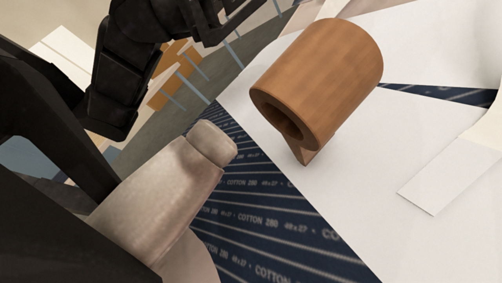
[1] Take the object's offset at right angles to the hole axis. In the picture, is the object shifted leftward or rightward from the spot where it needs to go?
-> It's shifted leftward.
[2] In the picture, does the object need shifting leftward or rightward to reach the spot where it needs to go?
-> It needs shifting rightward.
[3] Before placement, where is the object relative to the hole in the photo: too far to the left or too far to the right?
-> It's too far to the left.
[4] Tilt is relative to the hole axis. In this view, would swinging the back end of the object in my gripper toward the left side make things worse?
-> No
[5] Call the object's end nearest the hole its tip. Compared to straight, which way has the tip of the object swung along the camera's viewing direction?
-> Away from the camera
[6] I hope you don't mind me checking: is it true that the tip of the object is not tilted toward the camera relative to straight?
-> Yes
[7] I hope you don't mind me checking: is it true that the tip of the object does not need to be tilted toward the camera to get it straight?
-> No
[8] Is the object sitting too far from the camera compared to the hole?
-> No
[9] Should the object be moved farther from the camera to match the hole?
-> Yes
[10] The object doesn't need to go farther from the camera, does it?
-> Yes, it does.
